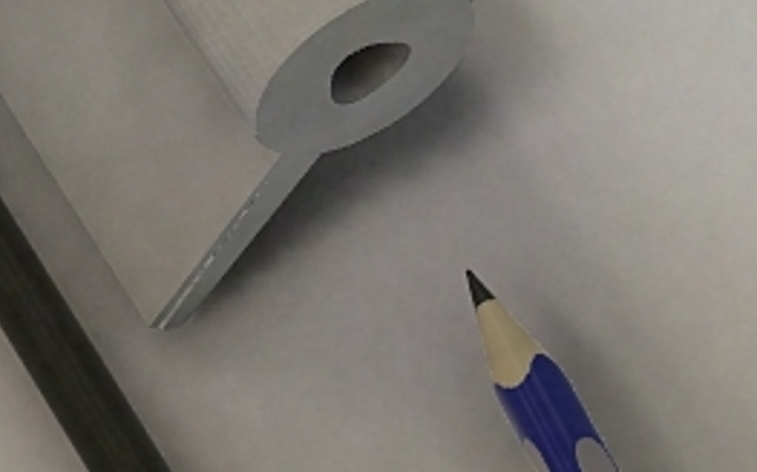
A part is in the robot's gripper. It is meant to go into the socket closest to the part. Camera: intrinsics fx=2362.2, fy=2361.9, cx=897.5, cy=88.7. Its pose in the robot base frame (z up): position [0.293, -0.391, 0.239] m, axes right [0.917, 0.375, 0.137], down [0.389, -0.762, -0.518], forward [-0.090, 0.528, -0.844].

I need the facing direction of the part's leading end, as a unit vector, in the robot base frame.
[-0.79, 0.62, -0.06]
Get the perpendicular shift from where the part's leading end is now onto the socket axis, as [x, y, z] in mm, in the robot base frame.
[0.7, 1.2, 8.5]
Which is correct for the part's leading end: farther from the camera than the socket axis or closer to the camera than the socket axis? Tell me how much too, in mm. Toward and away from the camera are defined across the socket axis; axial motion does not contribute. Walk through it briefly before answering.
Leading end at [467, 270], socket at [367, 71]
Gap along the axis ≈ 21.4 mm
Pushed straight in, it lands at [360, 118]
Its miss has a component of 35.4 px farther from the camera
Scale that way ≈ 4.51 px/mm
Offset = 35.4 / 4.51 = 7.8 mm
=> 7.8 mm farther
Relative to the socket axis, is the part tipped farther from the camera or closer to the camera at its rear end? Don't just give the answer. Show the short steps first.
Leading end at [467, 270]
20 mm back along its center line: [551, 426]
If it were straight, that would be at [573, 420]
The difference has a component of 5.8 px closer to the camera
At about 3.25 px/mm, that's 5.8 / 3.25 = 1.8 mm
Its rear end leans asin(1.8 / 20) = 5° that way, so its leading end points farther from the camera
=> Closer
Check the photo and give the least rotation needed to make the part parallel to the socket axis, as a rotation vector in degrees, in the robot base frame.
[2, 3, 7]
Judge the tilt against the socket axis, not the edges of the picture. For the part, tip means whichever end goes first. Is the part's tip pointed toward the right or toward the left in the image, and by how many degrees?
Toward the right, 6°
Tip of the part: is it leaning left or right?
Right.
